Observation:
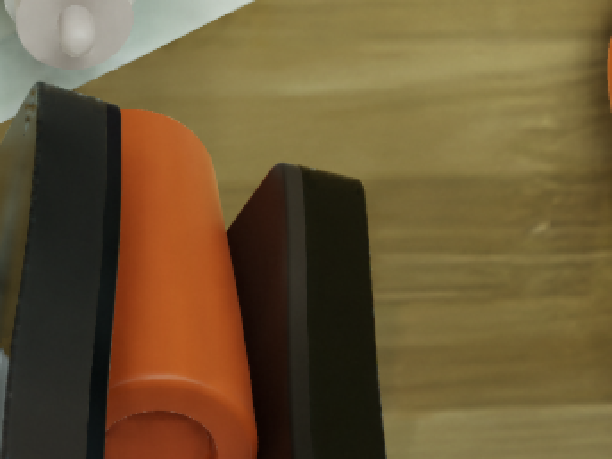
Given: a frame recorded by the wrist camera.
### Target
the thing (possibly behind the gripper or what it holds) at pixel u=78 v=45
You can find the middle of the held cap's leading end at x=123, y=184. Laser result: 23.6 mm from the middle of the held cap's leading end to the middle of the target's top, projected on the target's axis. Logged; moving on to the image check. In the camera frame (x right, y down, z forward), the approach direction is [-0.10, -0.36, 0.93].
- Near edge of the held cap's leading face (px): x=110, y=108
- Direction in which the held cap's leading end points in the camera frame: [-0.07, -0.46, 0.88]
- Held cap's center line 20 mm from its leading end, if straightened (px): x=147, y=313
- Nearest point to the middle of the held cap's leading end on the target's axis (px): x=96, y=158
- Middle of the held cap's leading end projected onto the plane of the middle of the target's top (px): x=102, y=68

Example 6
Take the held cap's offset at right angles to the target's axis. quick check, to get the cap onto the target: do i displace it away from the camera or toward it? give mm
toward the camera, 3.0 mm

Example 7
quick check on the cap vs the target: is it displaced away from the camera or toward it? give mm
away from the camera, 3.0 mm

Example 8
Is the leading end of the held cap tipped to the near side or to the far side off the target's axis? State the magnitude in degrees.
5.8 degrees to the near side

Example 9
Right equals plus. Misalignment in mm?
2.0 mm

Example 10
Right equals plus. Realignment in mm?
-2.0 mm
